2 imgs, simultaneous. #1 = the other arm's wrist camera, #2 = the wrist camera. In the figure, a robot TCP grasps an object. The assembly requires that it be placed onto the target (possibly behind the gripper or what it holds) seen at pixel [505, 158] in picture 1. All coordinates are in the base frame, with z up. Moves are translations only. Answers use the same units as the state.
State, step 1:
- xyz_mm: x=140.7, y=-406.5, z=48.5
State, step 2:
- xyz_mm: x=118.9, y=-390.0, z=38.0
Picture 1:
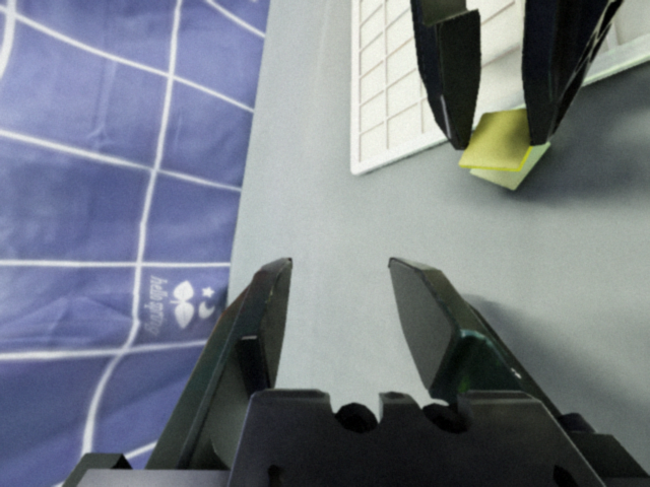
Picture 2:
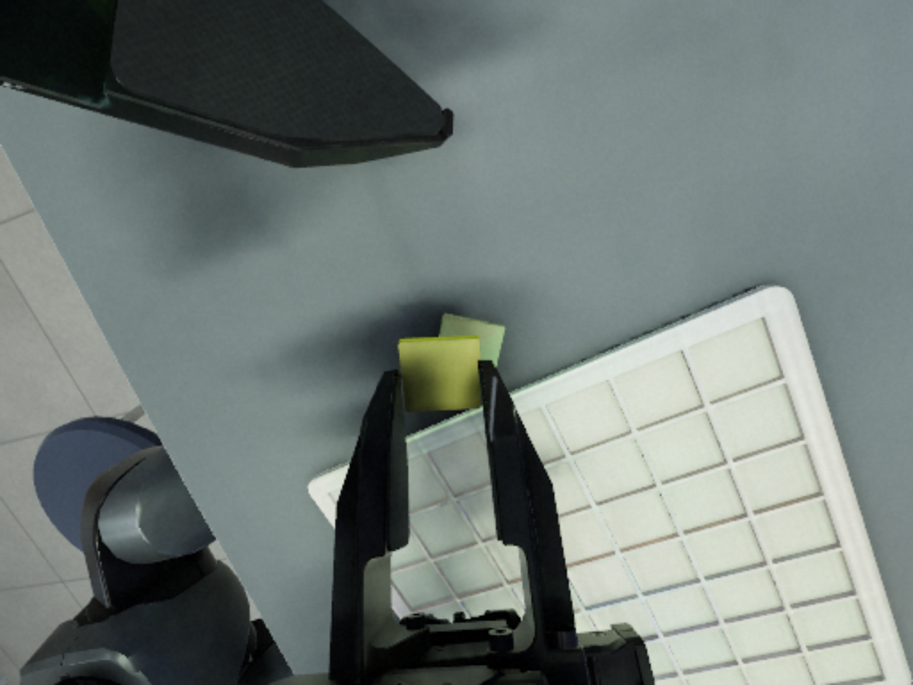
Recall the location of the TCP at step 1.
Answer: x=140.7, y=-406.5, z=48.5
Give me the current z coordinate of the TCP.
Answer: 38.0
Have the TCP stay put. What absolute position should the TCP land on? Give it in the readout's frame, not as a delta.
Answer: x=118.9, y=-390.0, z=38.0
